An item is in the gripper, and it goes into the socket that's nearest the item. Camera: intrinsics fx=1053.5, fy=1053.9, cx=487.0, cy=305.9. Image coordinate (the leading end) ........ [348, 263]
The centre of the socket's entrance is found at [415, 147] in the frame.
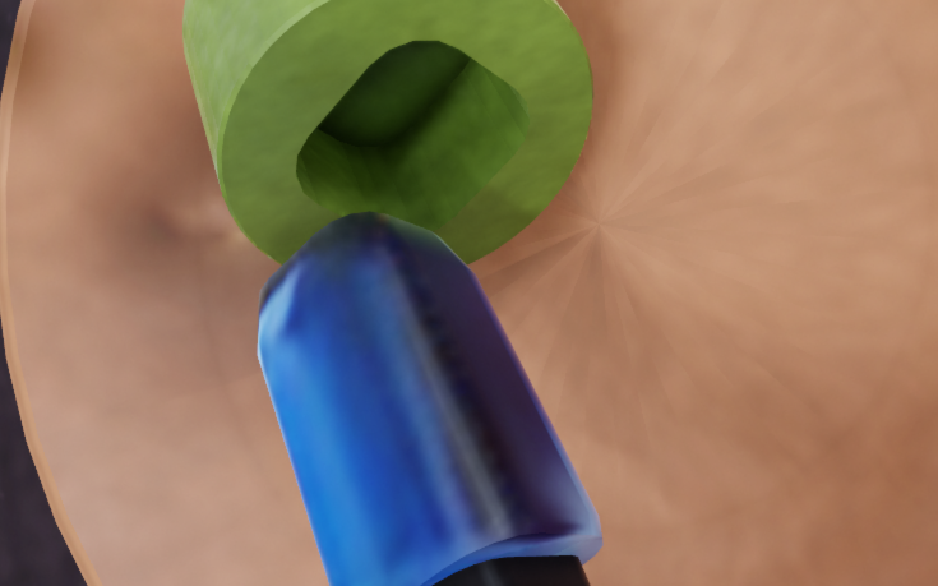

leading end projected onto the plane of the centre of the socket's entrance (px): [318, 183]
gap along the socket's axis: 15.5 mm
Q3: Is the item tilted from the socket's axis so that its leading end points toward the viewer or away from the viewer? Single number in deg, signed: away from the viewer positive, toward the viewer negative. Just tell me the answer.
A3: -10.7
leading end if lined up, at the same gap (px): [452, 222]
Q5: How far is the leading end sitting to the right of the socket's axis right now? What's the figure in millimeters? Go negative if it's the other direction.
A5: -13.6
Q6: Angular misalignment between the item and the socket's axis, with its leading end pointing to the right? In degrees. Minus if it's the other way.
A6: -0.8
